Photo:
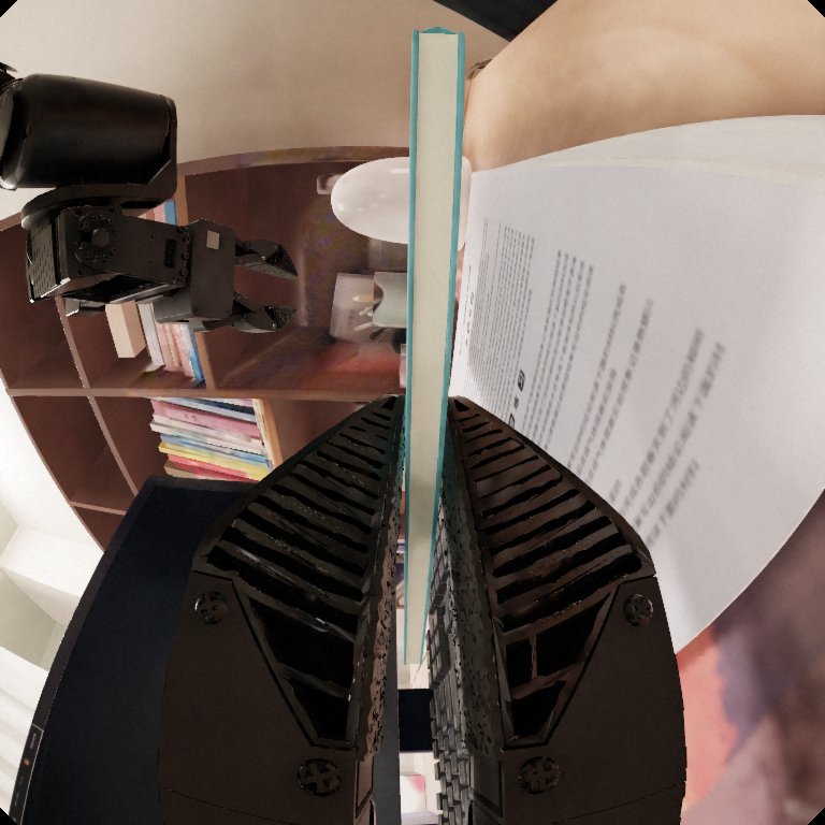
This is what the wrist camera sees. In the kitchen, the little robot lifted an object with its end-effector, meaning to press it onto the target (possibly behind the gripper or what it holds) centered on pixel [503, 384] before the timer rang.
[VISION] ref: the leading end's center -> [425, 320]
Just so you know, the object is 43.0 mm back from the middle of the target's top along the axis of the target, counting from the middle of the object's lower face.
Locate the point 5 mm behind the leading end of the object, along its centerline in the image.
[413, 319]
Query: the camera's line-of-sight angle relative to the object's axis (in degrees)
88
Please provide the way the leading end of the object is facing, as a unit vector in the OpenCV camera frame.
[1.00, 0.02, 0.00]
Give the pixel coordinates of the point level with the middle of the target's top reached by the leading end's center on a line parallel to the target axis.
[522, 326]
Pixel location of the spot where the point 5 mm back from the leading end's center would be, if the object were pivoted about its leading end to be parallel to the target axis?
[413, 319]
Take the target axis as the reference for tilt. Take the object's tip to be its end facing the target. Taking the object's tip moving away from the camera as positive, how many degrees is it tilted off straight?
-3°
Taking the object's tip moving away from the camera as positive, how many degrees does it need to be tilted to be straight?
3°
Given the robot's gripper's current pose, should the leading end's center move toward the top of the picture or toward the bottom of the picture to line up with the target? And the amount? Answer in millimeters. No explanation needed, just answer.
27.9 mm down
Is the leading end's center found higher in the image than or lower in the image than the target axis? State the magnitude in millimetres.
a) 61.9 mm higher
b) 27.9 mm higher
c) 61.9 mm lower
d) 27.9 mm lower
b
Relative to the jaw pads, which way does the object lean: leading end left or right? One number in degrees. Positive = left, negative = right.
-90
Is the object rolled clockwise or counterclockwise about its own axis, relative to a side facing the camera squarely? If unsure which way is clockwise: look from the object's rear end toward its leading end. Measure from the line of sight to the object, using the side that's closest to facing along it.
clockwise
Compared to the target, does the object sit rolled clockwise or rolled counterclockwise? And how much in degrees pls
0 degrees
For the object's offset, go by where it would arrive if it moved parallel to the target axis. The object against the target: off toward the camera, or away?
toward the camera
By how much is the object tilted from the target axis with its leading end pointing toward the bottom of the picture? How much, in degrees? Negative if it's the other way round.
-1
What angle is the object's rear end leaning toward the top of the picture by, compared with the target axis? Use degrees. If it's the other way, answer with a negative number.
-1
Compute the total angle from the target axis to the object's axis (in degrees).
4
